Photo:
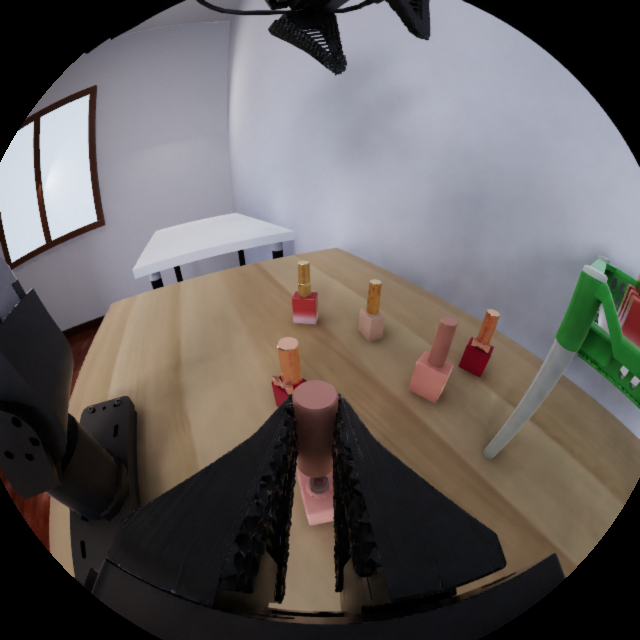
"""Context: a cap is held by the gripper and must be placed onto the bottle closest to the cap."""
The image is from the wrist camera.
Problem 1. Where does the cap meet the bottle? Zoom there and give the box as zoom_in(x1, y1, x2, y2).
zoom_in(250, 410, 360, 520)
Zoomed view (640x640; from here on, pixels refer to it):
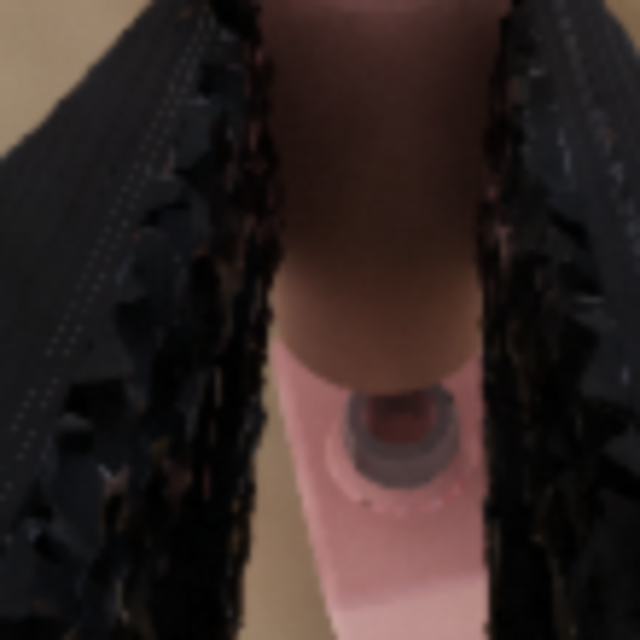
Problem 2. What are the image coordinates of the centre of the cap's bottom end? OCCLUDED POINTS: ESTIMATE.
(383, 300)
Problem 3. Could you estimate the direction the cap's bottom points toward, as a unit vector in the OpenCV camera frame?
[-0.01, 0.90, 0.44]
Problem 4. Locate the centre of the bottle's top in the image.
(399, 413)
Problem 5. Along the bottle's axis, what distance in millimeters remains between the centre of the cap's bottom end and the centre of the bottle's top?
27.6 mm
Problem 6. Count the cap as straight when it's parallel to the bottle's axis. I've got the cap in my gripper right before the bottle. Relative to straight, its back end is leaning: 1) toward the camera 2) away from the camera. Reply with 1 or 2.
2
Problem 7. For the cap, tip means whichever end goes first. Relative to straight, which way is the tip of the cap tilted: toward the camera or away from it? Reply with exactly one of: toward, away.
toward
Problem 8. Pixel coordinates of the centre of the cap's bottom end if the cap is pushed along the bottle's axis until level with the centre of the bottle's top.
(391, 416)
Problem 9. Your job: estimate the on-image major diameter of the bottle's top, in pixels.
110 px
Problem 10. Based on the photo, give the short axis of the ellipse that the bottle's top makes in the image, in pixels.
95 px
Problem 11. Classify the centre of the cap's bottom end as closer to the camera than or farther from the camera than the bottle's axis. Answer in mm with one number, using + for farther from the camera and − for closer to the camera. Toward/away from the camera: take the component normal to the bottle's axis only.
-0.3
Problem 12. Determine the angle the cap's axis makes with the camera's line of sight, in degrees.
31 deg
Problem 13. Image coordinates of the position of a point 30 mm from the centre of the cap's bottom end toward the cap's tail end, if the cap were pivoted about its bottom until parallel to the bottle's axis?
(370, 101)
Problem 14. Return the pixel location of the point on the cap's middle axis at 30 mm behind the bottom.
(381, 62)
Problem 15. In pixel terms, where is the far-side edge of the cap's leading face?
(378, 213)
